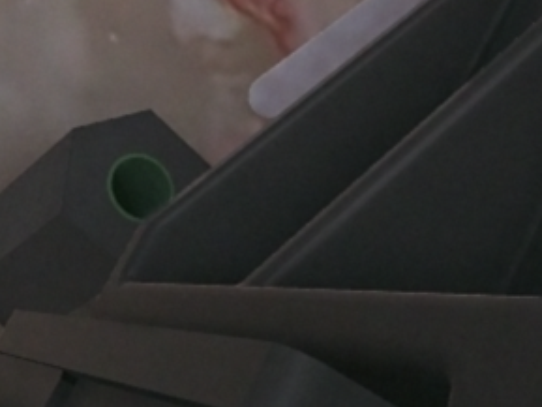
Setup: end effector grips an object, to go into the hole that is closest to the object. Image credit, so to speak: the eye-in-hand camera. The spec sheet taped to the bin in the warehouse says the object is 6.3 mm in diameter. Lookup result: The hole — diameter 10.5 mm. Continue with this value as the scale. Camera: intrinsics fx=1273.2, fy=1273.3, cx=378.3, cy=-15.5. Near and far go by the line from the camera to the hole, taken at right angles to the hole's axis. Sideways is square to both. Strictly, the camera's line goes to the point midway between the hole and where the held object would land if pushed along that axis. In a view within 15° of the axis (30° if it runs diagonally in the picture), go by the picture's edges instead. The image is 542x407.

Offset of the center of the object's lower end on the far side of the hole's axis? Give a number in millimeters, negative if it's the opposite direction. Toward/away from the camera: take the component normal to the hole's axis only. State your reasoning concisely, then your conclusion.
Leading end at [259, 104], hole at [141, 187]
Gap along the axis ≈ 30.7 mm
Pushed straight in, it lands at [164, 173]
Its miss has a component of 27.7 px away from the camera
Scale that way ≈ 5.23 px/mm
Offset = 27.7 / 5.23 = 5.3 mm
So: +5.3
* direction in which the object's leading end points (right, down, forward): [-0.59, 0.44, 0.68]
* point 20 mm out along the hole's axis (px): [199, 144]
